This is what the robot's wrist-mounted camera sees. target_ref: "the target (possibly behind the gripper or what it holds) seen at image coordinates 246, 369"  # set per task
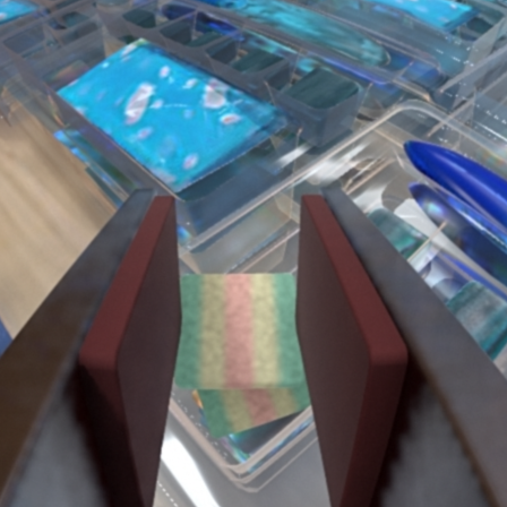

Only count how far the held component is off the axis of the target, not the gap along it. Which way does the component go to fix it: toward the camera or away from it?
Toward the camera, 1.8 mm.
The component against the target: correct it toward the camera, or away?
toward the camera
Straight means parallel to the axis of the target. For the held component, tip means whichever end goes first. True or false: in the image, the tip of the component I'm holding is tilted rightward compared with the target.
False
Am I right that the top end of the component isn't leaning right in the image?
No
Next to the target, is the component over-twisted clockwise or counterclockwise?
clockwise
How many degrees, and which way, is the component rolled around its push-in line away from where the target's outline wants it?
17° clockwise.
